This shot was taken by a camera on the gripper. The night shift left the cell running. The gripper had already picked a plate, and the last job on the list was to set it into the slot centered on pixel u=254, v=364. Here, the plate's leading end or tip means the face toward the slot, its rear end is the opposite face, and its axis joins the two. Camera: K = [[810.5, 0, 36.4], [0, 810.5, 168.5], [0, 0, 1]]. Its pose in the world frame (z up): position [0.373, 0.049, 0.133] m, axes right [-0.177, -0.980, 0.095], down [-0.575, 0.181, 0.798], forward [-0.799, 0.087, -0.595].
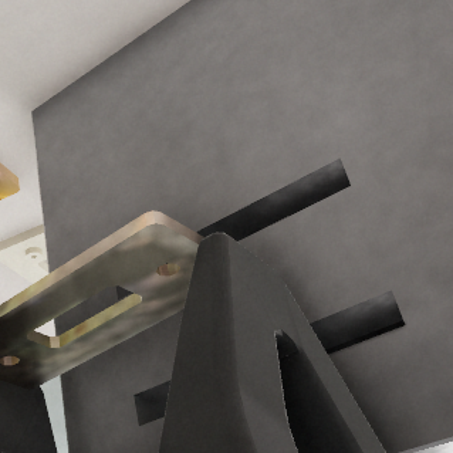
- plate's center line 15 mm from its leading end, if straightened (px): [63, 306]
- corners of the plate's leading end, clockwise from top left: [28, 380], [247, 261], [250, 273], [28, 391]
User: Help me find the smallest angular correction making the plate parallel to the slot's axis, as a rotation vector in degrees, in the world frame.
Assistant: [2, -3, -3]
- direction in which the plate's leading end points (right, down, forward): [0.73, 0.40, 0.56]
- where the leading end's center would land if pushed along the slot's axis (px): [205, 363]
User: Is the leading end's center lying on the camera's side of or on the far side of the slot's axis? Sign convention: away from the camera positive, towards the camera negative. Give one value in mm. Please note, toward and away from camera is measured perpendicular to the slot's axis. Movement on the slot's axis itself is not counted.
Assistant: +9.1
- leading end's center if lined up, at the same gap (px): [178, 330]
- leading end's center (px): [128, 332]
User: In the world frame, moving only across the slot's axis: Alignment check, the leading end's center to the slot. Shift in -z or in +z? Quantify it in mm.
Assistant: 3.3 mm +z
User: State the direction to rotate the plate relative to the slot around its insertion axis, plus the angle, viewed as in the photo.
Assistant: clockwise, 2°
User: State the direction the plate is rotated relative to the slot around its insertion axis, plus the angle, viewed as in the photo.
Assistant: counterclockwise, 2°
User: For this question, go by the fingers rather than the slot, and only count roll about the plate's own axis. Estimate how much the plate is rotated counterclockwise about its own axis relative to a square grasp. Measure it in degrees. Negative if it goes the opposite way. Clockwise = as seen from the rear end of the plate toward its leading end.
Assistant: +2
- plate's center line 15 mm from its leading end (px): [59, 302]
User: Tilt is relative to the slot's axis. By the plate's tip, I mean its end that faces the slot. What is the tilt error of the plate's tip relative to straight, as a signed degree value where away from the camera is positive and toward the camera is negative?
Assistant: -4°
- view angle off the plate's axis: 46°
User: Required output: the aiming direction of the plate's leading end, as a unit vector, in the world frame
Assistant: [-0.80, -0.59, 0.06]
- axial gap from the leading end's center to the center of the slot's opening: 21.4 mm
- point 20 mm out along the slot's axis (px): [184, 333]
